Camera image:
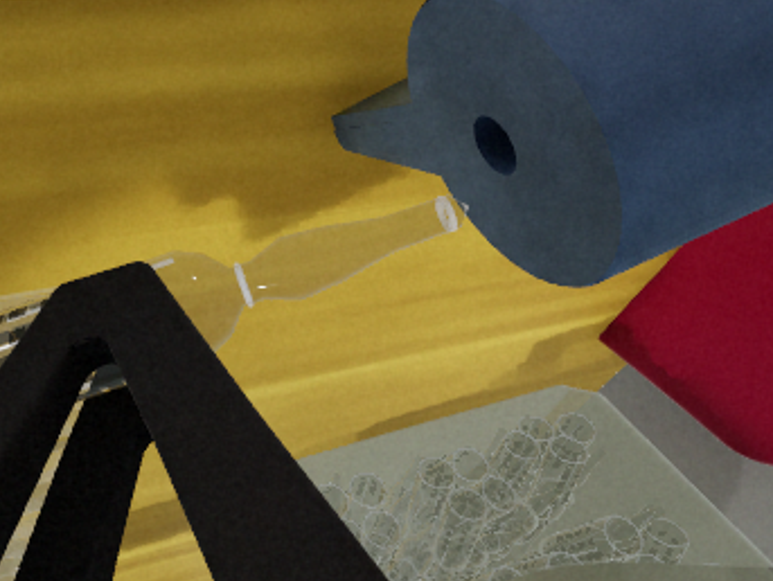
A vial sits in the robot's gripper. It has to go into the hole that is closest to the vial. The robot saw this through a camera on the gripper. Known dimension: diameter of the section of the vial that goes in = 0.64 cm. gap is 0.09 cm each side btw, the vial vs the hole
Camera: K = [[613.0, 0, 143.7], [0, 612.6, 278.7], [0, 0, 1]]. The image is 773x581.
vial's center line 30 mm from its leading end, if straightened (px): (267, 303)
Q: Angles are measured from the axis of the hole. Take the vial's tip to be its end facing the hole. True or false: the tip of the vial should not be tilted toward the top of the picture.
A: False
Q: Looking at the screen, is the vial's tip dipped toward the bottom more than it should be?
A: Yes
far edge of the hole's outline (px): (480, 153)
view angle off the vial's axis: 72°
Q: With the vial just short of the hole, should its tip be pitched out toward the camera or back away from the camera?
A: Back away from the camera
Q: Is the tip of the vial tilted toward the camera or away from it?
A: toward
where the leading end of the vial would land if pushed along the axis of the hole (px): (492, 194)
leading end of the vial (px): (468, 206)
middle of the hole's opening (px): (494, 145)
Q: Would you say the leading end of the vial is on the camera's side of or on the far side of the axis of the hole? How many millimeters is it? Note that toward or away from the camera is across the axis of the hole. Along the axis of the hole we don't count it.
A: far side, 7.1 mm
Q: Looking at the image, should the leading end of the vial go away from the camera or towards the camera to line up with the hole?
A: towards
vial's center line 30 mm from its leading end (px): (256, 280)
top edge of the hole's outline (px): (478, 117)
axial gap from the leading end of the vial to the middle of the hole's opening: 3.4 mm
